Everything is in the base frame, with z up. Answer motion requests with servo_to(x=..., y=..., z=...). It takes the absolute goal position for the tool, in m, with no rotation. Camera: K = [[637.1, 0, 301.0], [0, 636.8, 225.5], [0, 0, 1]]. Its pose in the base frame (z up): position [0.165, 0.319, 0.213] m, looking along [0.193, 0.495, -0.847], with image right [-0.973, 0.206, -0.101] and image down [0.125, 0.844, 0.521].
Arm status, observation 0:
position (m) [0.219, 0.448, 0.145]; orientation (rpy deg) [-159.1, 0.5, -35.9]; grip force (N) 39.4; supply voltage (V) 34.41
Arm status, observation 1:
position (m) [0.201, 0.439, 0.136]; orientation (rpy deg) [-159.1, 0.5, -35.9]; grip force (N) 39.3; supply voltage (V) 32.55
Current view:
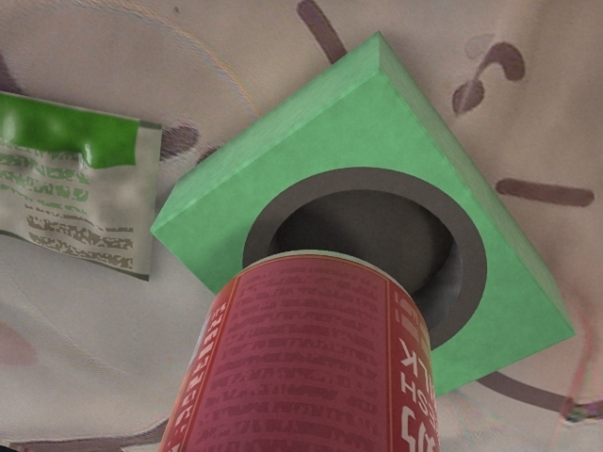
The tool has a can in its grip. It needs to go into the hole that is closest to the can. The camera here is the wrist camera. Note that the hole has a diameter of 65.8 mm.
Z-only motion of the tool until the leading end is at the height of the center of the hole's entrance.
servo_to(x=0.201, y=0.439, z=0.102)
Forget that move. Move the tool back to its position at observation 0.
servo_to(x=0.219, y=0.448, z=0.145)
